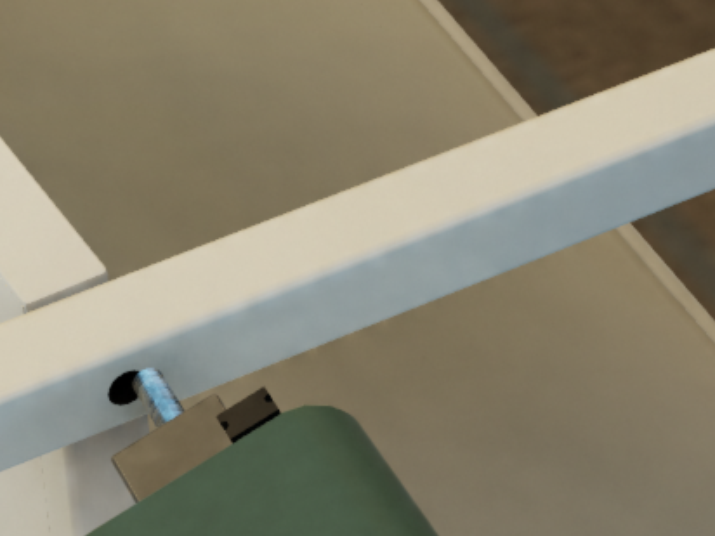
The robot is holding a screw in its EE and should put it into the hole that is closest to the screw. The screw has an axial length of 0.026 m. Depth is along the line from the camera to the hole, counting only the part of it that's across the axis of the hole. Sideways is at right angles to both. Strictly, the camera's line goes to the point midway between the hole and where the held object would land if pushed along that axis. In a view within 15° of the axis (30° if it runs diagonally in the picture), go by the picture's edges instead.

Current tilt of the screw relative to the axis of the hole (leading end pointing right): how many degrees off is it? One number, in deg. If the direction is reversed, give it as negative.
4.6
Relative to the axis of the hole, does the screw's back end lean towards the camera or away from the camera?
Towards
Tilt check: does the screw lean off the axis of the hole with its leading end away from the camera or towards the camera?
Away
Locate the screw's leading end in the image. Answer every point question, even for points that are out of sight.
(146, 379)
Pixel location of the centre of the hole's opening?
(127, 387)
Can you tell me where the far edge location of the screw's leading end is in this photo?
(153, 388)
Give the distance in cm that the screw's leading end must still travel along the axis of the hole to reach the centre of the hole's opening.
0.06 cm
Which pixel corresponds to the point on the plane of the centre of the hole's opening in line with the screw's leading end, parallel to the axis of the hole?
(144, 376)
